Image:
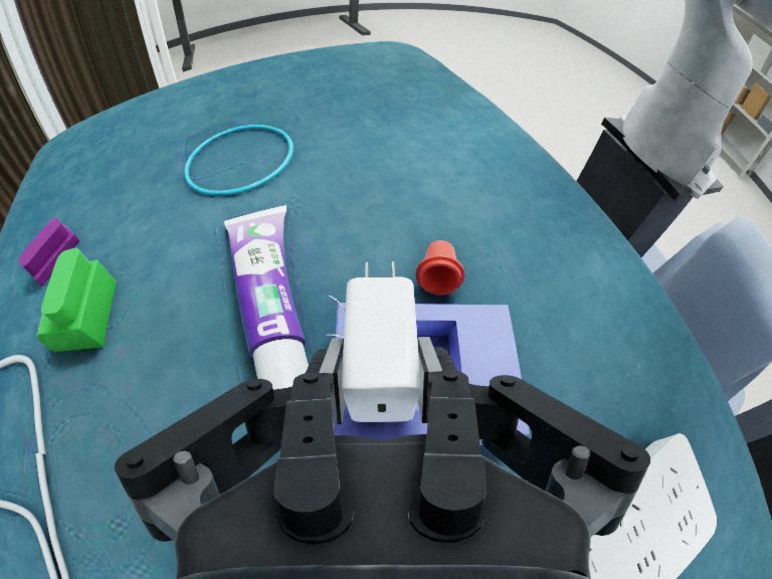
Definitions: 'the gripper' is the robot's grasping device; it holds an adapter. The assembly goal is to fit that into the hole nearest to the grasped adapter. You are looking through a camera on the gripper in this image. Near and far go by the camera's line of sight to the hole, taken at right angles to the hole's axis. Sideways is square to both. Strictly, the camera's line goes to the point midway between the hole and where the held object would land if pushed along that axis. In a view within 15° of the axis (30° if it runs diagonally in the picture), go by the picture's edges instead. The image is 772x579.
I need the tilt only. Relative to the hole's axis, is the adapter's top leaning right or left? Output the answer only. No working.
left
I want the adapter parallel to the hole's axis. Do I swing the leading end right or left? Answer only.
left
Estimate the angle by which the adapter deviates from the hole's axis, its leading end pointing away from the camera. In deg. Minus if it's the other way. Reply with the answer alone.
-3
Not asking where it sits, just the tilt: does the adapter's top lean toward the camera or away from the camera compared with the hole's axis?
away
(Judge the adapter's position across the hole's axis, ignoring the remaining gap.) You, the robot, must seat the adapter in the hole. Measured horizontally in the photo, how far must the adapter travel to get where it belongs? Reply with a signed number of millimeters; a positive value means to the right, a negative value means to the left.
+23.4 mm
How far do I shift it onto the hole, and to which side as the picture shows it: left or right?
23.4 mm to the right
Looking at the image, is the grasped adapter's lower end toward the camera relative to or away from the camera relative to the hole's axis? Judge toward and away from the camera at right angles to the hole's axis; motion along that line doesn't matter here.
toward
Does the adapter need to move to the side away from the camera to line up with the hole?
Yes
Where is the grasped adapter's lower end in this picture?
(381, 375)
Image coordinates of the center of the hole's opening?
(433, 363)
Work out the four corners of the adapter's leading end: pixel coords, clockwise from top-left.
(357, 332), (404, 332), (409, 421), (355, 422)
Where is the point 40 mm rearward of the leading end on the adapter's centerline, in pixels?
(380, 338)
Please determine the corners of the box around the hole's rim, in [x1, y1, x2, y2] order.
[402, 320, 465, 410]
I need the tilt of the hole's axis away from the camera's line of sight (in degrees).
23°
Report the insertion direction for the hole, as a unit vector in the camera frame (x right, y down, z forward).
[-0.06, 0.53, 0.85]
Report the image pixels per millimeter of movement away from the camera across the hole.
1.7
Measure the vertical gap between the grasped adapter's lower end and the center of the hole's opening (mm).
4.8 mm
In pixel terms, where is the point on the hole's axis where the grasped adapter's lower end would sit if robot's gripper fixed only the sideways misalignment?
(434, 360)
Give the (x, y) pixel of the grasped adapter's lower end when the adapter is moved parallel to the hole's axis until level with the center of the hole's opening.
(381, 377)
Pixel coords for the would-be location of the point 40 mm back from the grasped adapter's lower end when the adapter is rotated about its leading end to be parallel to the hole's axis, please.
(386, 345)
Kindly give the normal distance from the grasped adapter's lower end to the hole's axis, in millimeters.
29.5 mm
